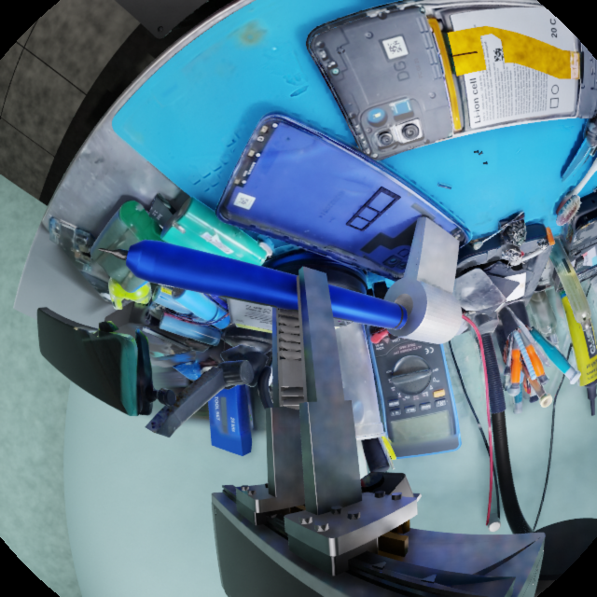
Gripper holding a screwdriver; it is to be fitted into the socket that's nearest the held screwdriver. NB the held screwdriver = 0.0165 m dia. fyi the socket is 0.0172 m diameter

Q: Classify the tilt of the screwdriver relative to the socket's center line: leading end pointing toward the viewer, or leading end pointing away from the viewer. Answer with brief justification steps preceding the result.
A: If it were straight, the screwdriver would be seen about 42° from end-on
It's seen about 38° from end-on
Its rear end leans 42 - 38 = 4° toward the viewer, so its leading end points away from the viewer
Answer: Away
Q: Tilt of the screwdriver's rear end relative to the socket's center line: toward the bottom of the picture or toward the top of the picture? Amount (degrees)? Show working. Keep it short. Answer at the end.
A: Leading end at (398, 317)
50 mm back along its center line: (339, 303)
If it were straight, that would be at (336, 301)
The difference has a component of 1.0 px toward the bottom of the picture
At about 1.92 px/mm, that's 1.0 / 1.92 = 0.5 mm
Its rear end leans asin(0.5 / 50) = 1° that way, so its leading end points toward the top of the picture
Answer: 1° down
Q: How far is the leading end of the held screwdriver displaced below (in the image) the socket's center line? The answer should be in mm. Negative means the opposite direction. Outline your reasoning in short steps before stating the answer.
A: Leading end at (398, 317), socket at (402, 306)
Gap along the axis ≈ 3.2 mm
Pushed straight in, it lands at (401, 318)
Its miss has a component of 11.5 px toward the bottom of the picture
Scale that way ≈ 1.54 px/mm
Offset = 11.5 / 1.54 = 7.5 mm
Answer: +7.5
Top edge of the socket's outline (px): (406, 293)
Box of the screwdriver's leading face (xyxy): [389, 305, 408, 329]
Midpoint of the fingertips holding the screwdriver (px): (297, 286)
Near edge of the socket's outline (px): (412, 309)
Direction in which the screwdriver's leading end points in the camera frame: [0.85, 0.19, 0.49]
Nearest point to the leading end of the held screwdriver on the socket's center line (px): (399, 305)
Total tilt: 4°
